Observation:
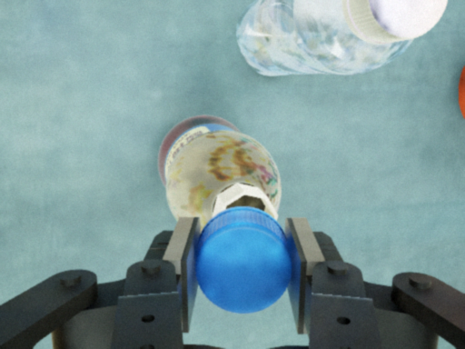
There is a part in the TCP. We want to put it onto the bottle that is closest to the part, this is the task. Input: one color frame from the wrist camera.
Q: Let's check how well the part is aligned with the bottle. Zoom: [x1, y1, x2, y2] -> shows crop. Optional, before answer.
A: [110, 120, 300, 310]
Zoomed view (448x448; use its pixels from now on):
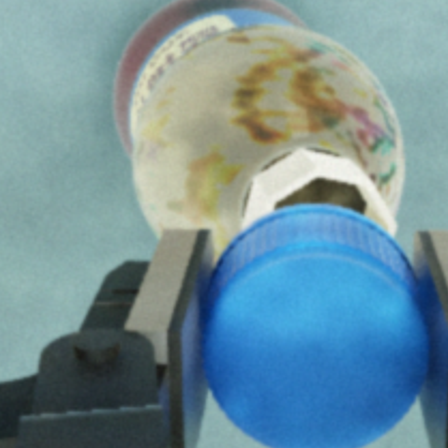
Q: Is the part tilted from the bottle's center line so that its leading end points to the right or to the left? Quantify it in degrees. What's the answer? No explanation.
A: right, 11°
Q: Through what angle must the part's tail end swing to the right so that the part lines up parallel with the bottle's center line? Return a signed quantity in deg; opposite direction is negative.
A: 11
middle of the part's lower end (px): (313, 305)
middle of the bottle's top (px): (326, 238)
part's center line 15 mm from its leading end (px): (315, 346)
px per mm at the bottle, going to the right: 5.7
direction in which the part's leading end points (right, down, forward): [0.00, -0.20, 0.98]
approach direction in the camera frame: [-0.19, -0.20, 0.96]
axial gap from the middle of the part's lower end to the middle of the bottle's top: 28.8 mm
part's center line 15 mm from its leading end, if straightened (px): (337, 346)
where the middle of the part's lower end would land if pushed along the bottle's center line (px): (277, 243)
